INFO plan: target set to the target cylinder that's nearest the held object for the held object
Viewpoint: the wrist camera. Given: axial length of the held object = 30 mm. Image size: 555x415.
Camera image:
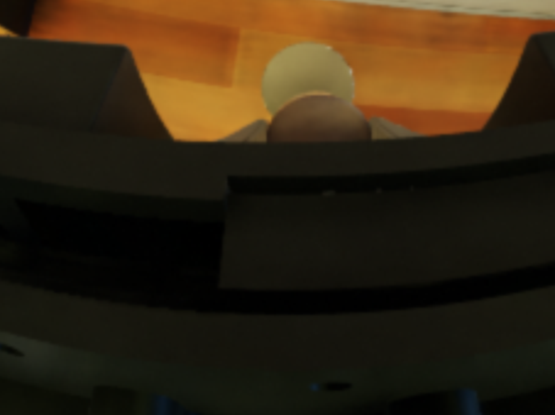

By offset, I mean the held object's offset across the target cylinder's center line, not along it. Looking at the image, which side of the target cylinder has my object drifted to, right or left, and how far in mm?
Right, 2.3 mm
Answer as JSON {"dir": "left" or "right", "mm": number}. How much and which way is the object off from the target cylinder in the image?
{"dir": "right", "mm": 2.3}
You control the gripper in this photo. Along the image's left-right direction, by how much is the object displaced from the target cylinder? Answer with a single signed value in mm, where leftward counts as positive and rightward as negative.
-2.3 mm
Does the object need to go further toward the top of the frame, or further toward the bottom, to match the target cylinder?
Further toward the top
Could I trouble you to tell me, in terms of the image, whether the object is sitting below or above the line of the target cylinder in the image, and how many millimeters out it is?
Below, 16.0 mm
